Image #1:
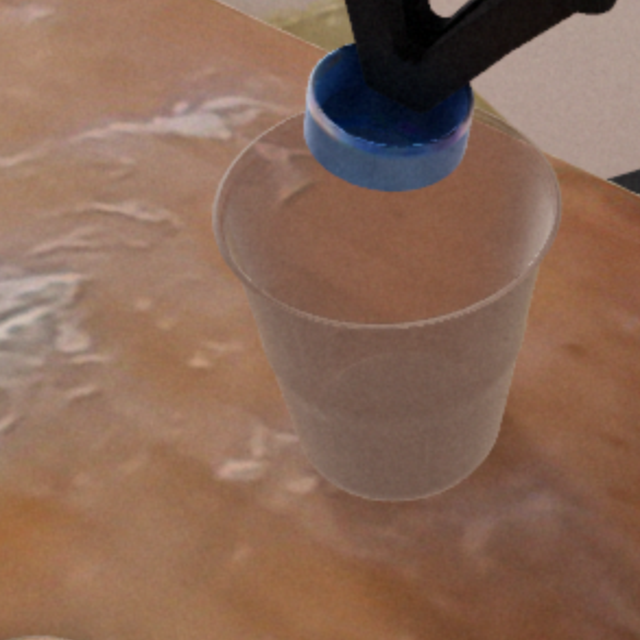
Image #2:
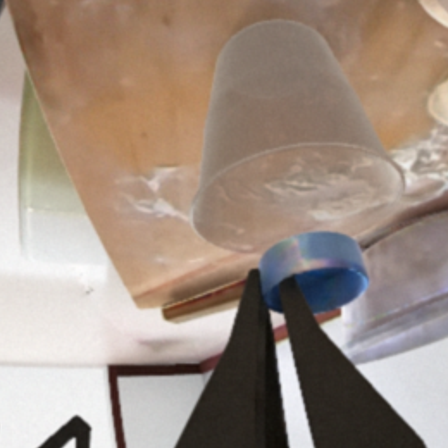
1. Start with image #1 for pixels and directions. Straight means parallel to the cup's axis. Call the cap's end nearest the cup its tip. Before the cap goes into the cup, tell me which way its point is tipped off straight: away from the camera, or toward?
Away

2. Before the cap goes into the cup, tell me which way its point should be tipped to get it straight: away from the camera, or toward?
Toward

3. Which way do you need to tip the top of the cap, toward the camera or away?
away

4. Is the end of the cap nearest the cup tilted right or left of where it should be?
left

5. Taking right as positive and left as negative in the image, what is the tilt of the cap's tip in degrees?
-8.1°

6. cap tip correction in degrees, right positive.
8.1
